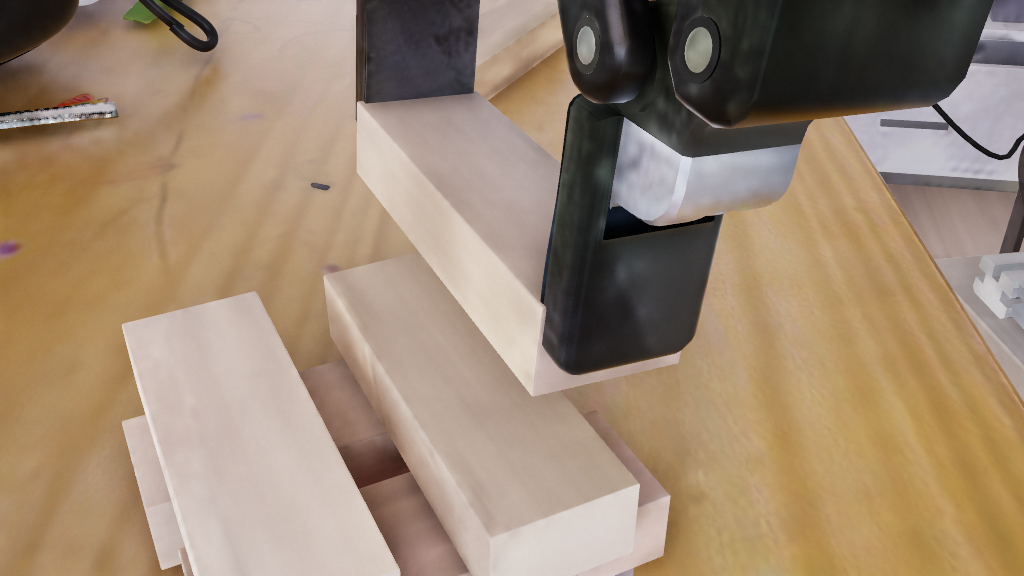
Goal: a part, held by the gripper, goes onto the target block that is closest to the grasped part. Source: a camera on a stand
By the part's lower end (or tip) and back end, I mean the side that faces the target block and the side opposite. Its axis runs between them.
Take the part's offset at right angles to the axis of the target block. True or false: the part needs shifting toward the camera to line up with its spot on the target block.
True
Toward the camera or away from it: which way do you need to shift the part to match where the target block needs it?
Toward
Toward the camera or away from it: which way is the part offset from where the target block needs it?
Away
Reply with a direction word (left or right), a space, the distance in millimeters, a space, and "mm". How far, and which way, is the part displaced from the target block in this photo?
right 6.5 mm
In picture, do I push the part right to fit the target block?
No
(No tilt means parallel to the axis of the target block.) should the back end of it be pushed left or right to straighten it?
left
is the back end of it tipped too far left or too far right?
right
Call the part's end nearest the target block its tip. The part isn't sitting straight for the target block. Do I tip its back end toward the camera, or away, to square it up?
Toward
